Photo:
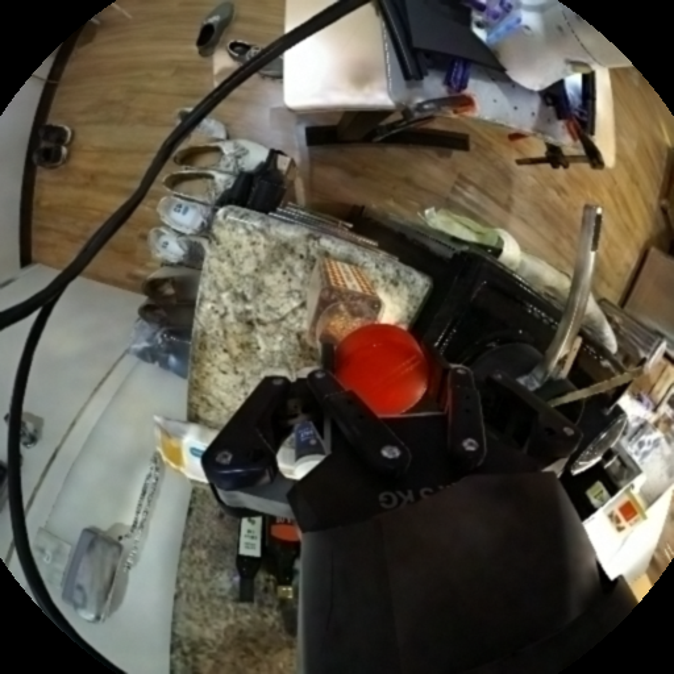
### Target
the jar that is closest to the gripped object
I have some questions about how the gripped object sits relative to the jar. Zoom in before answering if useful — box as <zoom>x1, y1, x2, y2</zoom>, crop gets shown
<zoom>280, 250, 470, 440</zoom>
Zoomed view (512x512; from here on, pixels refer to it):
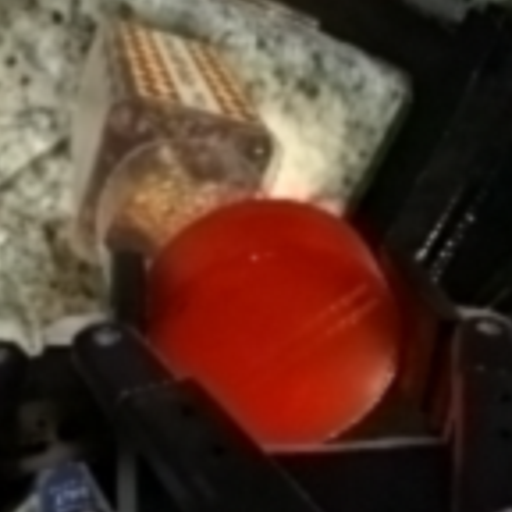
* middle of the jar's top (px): (193, 255)
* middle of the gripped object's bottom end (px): (260, 309)
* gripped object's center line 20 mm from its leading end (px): (275, 360)
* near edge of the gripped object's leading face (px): (226, 203)
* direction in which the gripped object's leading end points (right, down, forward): [-0.04, -0.45, 0.89]
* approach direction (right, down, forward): [-0.11, -0.50, 0.86]
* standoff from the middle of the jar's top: 36.9 mm
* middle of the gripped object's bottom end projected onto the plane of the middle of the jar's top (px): (228, 230)
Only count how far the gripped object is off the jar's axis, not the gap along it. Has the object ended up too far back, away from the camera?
No
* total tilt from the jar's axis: 5 degrees
